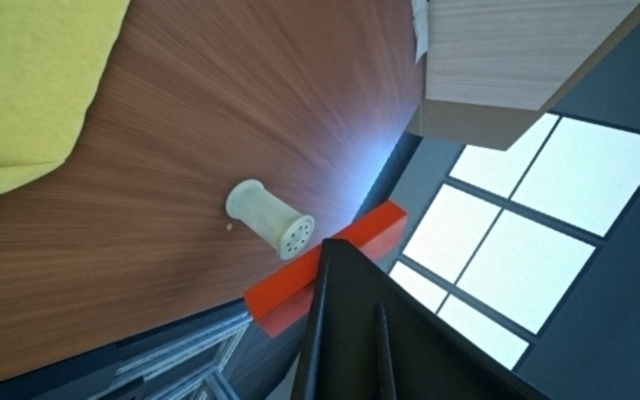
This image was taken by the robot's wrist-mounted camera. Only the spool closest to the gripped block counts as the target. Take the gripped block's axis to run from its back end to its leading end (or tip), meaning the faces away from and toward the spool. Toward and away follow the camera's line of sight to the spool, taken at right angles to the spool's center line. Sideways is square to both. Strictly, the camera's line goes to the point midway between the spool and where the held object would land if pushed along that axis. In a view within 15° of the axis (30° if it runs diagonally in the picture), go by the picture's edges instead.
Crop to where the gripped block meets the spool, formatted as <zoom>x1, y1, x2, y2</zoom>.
<zoom>180, 130, 450, 400</zoom>
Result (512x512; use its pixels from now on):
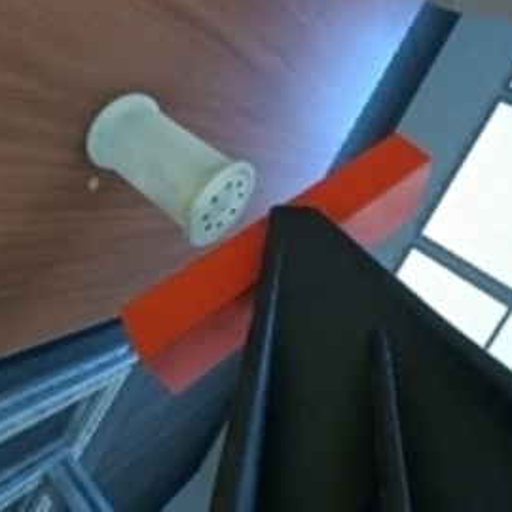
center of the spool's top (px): [224, 206]
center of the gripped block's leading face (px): [280, 235]
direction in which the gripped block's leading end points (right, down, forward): [-0.56, -0.55, 0.61]
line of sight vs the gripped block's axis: 64°
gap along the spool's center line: 19.8 mm
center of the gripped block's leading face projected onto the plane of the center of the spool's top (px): [229, 197]
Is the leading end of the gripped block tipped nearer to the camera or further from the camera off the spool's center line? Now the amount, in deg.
further, 10°
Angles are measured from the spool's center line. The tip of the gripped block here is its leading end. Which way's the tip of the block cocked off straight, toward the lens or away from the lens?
Away
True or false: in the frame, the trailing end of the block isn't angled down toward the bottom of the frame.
False
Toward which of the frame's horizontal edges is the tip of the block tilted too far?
Toward the top edge
